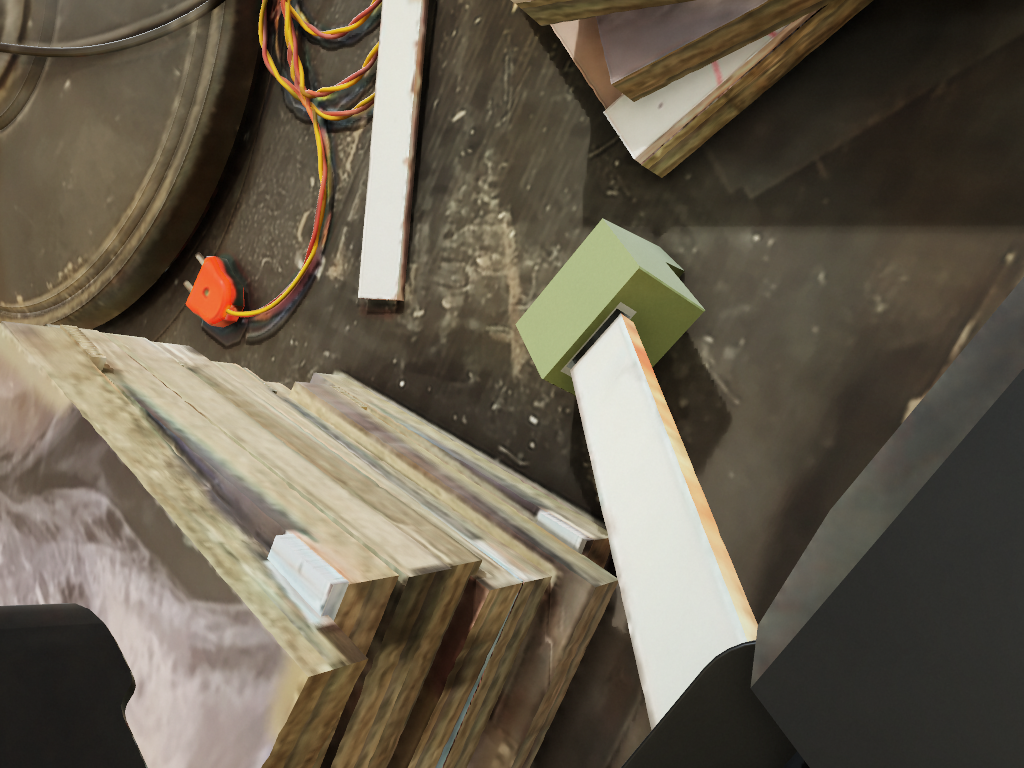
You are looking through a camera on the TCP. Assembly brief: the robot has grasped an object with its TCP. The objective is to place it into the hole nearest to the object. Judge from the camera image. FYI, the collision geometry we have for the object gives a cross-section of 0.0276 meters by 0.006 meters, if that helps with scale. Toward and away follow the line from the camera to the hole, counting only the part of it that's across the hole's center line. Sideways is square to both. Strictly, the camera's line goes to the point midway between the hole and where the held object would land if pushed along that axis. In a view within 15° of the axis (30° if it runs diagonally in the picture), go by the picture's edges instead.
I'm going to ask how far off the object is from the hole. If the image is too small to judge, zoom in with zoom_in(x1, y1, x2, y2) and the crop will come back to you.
zoom_in(490, 240, 860, 610)
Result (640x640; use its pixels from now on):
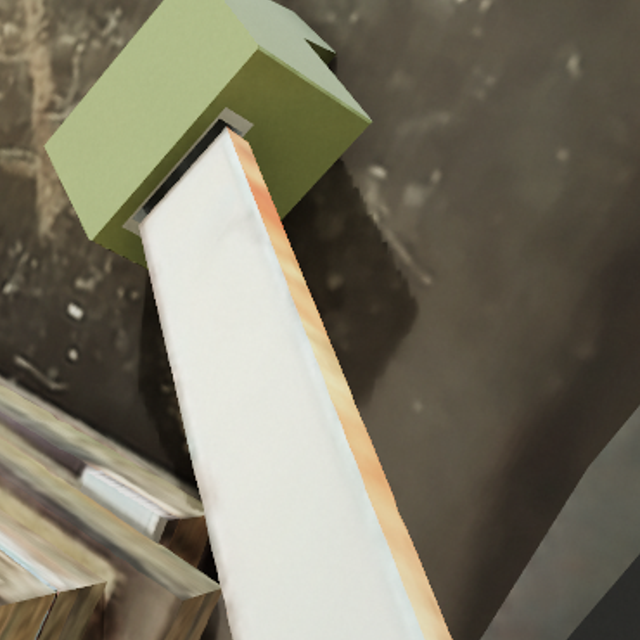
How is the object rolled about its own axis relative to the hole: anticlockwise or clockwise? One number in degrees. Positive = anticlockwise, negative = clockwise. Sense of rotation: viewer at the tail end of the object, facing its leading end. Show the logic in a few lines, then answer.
Across its leading end, its midline runs from x=149, y=232 to x=237, y=134
Matched to the hole, that would run from x=149, y=232 to x=237, y=134
So it's rolled about 0°
Final answer: 0
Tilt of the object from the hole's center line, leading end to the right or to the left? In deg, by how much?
Right, 6°
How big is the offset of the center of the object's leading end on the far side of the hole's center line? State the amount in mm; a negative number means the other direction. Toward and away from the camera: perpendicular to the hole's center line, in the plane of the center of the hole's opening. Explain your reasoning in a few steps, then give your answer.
Leading end at x=192, y=184, hole at x=186, y=176
Gap along the axis ≈ 9.9 mm
Pushed straight in, it lands at x=176, y=158
Its miss has a component of 21.0 px nearer to the camera
Scale that way ≈ 3.64 px/mm
Offset = 21.0 / 3.64 = 5.8 mm
Final answer: -5.8
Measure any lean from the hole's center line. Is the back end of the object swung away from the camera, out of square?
No
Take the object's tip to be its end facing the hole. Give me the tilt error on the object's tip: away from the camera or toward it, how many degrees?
Away from the camera, 14°
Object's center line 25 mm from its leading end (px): x=211, y=243
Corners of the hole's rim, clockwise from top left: x=219, y=118, x=243, y=132, x=155, y=231, x=131, y=218
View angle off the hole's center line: 40°
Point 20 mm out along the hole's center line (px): x=220, y=231
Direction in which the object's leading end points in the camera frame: [-0.05, -0.49, 0.87]
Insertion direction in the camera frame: [-0.26, -0.59, 0.76]
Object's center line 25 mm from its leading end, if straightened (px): x=237, y=257
